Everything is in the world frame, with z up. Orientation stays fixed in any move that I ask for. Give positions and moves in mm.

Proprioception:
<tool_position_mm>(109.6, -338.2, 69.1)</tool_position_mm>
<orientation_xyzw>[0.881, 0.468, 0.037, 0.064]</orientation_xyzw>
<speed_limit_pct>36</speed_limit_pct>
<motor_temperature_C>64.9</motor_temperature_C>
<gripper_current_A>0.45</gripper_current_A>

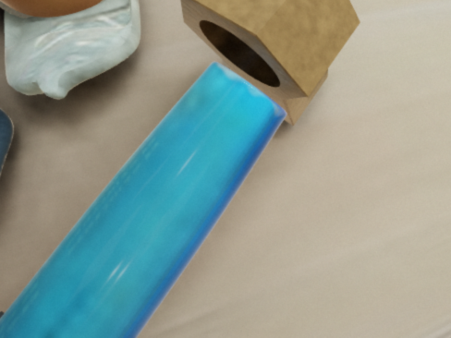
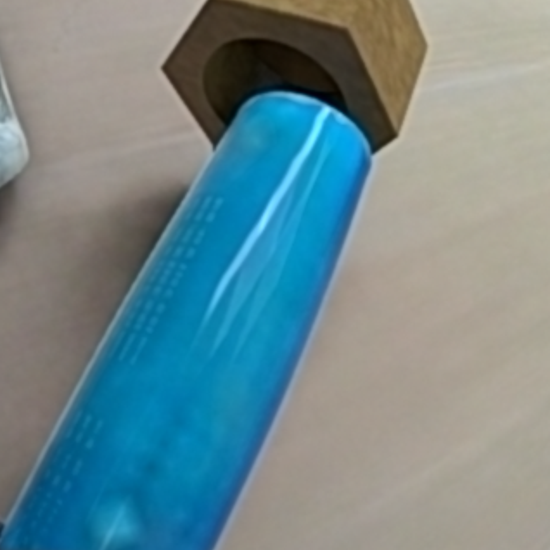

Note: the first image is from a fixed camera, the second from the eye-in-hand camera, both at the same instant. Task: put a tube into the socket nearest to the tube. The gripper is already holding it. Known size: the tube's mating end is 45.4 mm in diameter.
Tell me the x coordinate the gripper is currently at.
109.6

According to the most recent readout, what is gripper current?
0.45 A

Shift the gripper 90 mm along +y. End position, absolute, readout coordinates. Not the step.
(109.6, -248.2, 69.1)
